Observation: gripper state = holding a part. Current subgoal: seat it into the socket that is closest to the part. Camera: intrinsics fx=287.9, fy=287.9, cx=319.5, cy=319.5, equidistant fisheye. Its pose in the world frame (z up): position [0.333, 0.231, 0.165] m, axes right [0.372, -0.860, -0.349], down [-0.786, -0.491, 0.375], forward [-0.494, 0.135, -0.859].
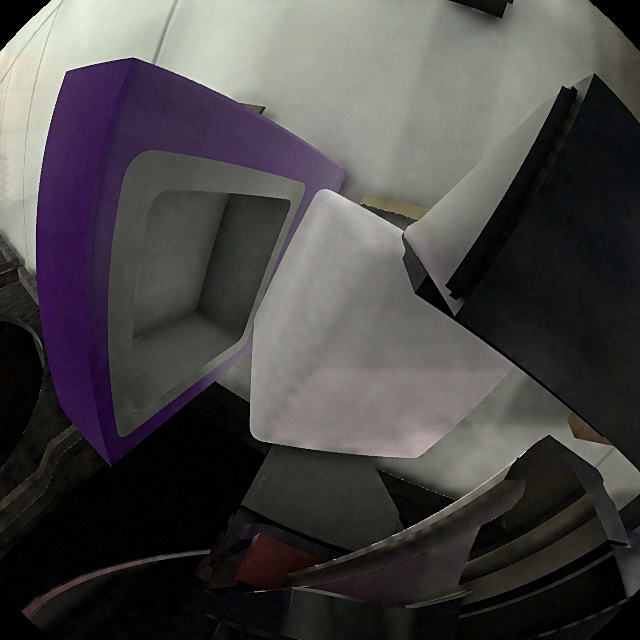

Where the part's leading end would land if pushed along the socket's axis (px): [233, 266]
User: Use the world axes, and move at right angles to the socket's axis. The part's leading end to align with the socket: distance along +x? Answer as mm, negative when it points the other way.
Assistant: -9
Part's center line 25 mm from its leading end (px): [348, 319]
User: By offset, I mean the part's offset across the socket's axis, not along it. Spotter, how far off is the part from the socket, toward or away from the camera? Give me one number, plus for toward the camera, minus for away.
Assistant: -2 mm
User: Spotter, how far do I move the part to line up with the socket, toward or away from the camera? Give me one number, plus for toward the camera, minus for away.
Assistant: +2 mm
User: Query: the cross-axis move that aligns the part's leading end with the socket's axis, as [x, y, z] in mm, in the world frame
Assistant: [-9.1, 0.0, 8.0]
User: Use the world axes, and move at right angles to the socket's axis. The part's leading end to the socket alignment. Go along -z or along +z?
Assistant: +z
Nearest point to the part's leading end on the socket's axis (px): [264, 327]
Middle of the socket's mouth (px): [213, 295]
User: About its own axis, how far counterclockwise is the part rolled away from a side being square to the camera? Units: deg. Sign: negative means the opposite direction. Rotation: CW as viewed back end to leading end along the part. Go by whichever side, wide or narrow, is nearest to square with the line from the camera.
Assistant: 27
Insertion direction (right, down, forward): [-0.86, -0.49, 0.13]
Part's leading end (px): [284, 295]
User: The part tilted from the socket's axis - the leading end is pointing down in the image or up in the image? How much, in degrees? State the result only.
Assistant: 11° down
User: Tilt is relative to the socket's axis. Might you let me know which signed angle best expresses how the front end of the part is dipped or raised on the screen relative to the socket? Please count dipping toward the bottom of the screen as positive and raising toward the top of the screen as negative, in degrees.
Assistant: +11°
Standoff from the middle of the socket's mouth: 21 mm
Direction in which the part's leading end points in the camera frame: [-0.87, -0.31, -0.37]
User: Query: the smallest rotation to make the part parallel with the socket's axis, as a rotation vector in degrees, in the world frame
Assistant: [-31, 0, 6]
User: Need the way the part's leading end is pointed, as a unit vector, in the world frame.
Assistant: [0.10, 0.85, 0.51]
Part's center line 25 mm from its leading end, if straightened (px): [351, 334]
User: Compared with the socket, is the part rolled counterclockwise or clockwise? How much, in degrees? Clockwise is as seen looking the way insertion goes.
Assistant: 2° counterclockwise
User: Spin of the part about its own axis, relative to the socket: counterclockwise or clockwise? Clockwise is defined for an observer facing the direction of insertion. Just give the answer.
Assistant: Counterclockwise
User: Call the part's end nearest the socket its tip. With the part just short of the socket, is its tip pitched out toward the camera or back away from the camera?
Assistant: Out toward the camera
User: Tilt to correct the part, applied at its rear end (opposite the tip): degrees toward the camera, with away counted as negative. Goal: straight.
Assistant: 29°
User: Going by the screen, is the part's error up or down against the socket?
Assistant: The error is up on the screen.
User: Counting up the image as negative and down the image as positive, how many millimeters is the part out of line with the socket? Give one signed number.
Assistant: -12 mm
